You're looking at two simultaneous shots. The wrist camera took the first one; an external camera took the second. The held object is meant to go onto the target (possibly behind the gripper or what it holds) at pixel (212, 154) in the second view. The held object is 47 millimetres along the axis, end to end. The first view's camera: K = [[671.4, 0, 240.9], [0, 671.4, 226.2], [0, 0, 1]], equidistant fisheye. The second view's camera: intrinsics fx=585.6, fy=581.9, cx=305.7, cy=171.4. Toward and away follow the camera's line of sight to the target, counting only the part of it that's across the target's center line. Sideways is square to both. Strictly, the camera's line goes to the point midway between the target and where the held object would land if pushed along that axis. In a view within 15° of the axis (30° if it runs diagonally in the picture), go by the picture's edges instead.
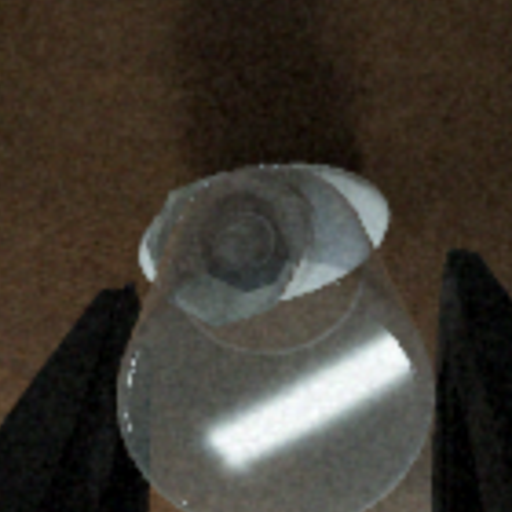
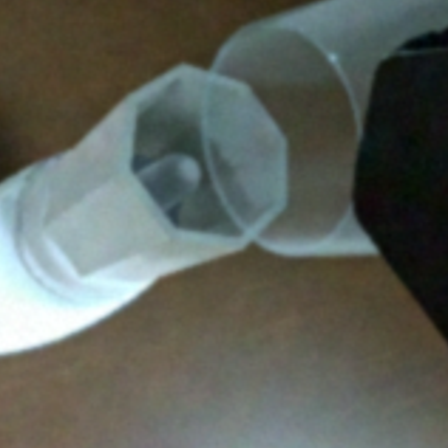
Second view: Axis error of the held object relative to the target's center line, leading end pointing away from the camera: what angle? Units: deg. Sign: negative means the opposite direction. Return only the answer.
-5

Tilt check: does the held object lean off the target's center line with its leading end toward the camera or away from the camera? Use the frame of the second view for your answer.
Toward

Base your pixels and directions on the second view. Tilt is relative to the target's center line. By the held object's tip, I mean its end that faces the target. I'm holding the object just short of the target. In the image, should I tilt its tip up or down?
Down

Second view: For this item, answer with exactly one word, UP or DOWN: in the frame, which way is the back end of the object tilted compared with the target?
DOWN

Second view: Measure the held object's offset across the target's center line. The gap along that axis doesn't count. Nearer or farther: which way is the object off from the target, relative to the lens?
Farther
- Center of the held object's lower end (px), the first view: x=268, y=263
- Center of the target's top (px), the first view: x=220, y=250
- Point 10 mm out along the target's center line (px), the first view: x=208, y=254
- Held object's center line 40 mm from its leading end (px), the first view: x=274, y=386
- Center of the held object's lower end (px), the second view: x=294, y=137
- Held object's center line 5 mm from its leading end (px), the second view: x=323, y=132
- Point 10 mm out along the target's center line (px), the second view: x=252, y=130
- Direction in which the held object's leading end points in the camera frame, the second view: [-0.75, 0.09, 0.65]
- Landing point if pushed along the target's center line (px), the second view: x=267, y=151
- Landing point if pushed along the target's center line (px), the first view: x=273, y=260

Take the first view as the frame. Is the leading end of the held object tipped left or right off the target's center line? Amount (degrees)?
Left, 7°

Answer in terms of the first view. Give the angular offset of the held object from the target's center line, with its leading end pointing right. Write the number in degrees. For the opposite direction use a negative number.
-7
